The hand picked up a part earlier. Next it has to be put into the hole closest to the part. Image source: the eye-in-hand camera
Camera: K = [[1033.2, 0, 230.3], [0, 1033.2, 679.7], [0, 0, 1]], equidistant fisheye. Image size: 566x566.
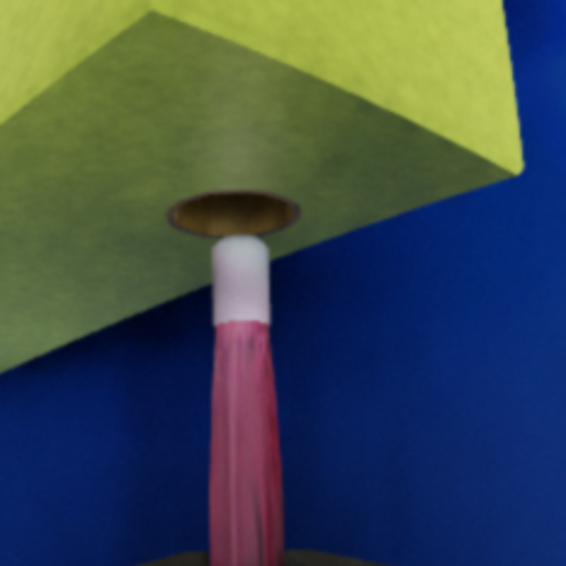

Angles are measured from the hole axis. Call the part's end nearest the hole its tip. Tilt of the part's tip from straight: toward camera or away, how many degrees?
Toward, 5°

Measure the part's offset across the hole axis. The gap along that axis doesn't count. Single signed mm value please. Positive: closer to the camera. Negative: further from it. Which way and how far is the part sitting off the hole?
-2

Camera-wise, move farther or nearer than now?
Nearer

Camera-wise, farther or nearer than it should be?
Farther
